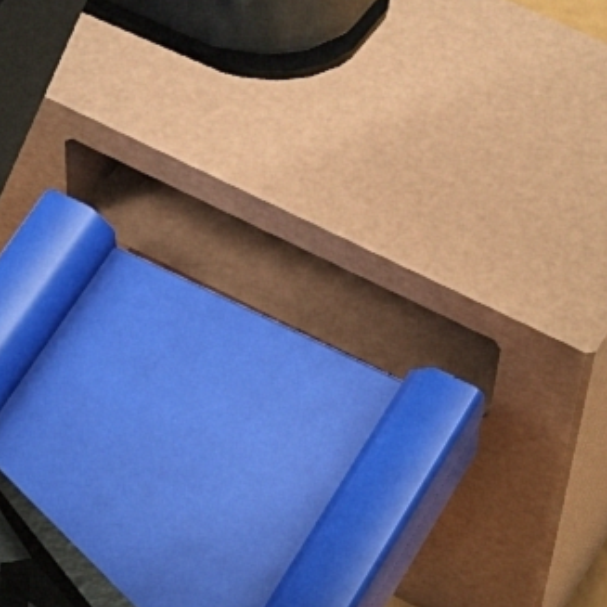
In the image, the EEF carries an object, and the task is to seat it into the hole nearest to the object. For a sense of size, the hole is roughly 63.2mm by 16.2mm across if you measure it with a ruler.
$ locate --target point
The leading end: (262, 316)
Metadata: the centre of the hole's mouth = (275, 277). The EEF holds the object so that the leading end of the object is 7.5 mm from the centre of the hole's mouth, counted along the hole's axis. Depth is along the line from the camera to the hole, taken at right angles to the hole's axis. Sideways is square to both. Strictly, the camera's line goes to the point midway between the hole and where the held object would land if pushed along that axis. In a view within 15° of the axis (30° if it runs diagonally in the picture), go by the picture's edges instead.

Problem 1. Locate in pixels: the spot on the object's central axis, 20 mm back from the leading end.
(181, 439)
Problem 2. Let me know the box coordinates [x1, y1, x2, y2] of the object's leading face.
[46, 184, 485, 449]
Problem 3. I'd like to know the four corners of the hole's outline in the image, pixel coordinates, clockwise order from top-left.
(64, 135), (501, 343), (488, 421), (67, 216)
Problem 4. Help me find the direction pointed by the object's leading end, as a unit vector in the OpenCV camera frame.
[0.48, -0.75, 0.45]
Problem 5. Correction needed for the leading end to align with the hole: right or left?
Left
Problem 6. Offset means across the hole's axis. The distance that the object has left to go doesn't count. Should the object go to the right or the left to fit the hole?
It should go to the left.
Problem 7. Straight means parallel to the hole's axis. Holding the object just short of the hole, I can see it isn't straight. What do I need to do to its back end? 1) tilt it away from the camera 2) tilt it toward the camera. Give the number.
2
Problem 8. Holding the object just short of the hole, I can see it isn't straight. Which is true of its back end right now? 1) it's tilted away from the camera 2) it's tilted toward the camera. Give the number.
1
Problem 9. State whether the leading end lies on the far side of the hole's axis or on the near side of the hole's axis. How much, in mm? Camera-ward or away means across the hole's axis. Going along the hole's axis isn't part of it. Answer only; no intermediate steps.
2.3 mm to the near side
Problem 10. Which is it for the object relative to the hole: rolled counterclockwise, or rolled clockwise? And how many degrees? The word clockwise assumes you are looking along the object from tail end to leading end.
0.3° clockwise
